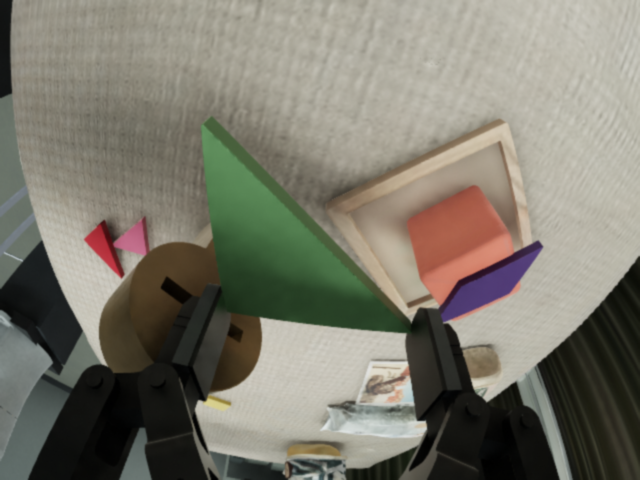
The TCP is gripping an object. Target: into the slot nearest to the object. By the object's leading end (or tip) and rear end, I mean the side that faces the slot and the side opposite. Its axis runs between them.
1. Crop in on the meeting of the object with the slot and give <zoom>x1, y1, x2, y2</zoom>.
<zoom>70, 170, 330, 430</zoom>
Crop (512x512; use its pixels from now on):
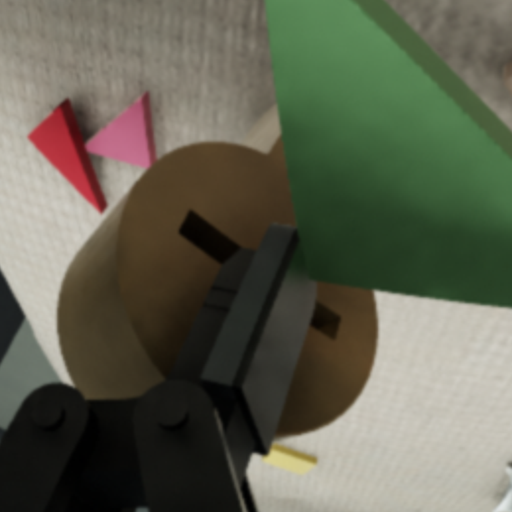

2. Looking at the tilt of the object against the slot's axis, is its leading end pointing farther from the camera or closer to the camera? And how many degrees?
farther, 2°

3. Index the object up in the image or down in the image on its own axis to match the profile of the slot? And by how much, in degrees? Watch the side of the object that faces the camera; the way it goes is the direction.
up, 2°

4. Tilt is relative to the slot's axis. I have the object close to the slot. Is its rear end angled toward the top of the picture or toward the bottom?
Bottom

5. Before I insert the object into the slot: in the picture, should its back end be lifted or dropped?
Lifted

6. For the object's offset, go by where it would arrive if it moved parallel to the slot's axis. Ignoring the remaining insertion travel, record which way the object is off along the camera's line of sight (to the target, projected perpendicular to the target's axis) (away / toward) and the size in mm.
Toward, 3 mm
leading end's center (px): (311, 267)
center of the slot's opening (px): (263, 278)
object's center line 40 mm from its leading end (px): (469, 189)
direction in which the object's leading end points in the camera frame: [-0.79, 0.43, 0.45]
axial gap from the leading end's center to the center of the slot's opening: 17 mm
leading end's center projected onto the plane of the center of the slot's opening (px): (263, 295)
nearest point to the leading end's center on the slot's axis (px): (310, 249)
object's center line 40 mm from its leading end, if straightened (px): (465, 173)
